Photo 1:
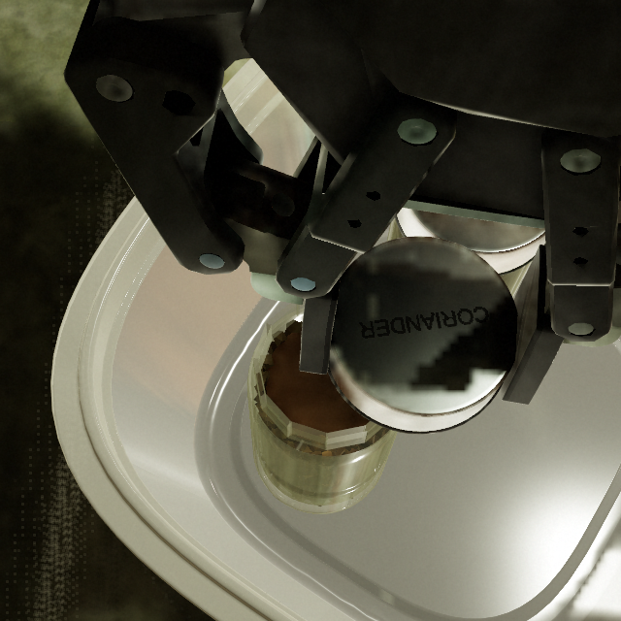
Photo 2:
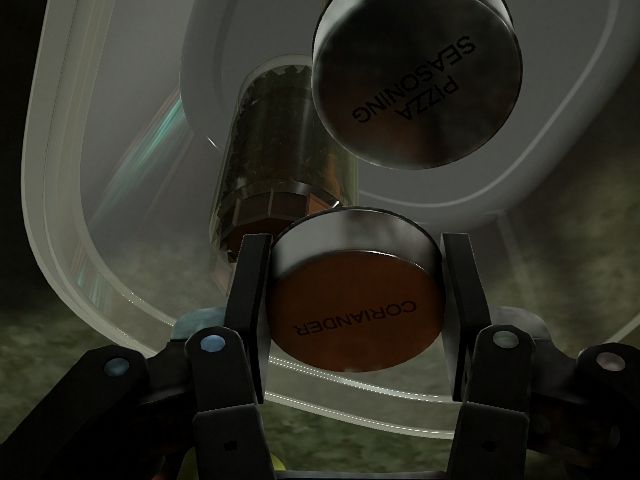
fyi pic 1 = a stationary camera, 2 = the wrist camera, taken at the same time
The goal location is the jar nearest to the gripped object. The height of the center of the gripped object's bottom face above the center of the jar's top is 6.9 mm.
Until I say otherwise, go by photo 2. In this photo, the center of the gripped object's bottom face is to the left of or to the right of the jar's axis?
Right
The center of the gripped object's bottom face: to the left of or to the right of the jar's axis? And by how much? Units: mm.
Right, 19 mm
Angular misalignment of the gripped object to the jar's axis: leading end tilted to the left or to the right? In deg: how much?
Left, 1°
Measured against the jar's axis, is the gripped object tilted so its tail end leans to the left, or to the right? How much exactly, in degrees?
Right, 1°
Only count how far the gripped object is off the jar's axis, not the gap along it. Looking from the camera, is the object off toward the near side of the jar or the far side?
Near side
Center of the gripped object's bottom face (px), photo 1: (415, 343)
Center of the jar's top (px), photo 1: (331, 362)
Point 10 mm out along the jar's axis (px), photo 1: (333, 348)
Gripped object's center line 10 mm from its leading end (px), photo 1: (421, 329)
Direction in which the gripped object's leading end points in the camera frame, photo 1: [-0.03, 0.36, 0.93]
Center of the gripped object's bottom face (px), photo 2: (353, 273)
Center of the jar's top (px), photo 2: (279, 269)
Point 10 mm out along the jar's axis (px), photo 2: (276, 297)
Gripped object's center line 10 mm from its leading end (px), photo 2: (353, 303)
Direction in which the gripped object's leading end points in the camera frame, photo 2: [0.02, -0.67, 0.74]
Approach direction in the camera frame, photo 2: [0.03, -0.66, 0.75]
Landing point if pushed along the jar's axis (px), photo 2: (353, 254)
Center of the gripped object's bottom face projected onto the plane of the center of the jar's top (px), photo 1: (412, 353)
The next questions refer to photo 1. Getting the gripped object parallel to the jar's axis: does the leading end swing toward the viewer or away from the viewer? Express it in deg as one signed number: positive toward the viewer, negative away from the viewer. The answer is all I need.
1
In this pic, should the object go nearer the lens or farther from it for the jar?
Nearer
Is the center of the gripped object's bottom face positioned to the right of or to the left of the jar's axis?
Right
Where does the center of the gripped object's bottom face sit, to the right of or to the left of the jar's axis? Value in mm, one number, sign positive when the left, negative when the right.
-19
